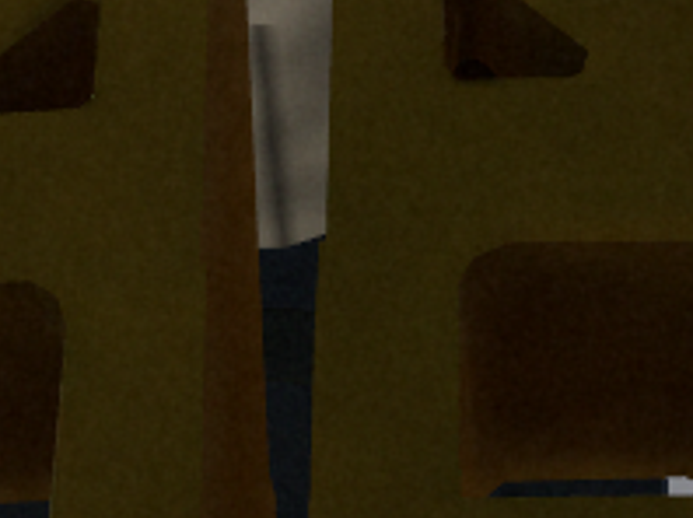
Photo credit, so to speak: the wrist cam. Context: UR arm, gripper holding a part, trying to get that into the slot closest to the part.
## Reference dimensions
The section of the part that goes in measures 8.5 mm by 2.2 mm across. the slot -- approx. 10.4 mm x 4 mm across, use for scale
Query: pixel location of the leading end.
(273, 227)
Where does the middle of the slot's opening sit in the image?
(263, 343)
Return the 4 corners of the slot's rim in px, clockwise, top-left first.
(178, 305), (352, 316), (349, 382), (174, 371)
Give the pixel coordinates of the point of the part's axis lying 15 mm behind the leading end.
(259, 130)
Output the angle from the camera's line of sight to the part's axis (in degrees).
18.4°
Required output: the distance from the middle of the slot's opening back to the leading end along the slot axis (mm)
18 mm
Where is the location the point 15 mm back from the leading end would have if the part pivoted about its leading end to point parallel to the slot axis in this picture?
(295, 123)
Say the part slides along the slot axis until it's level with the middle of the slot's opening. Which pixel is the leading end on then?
(252, 331)
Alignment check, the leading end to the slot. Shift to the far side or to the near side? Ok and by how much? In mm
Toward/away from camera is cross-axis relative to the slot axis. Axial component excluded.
near side, 1 mm
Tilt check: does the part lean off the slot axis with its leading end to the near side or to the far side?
far side
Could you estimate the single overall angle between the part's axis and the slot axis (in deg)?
6.8°
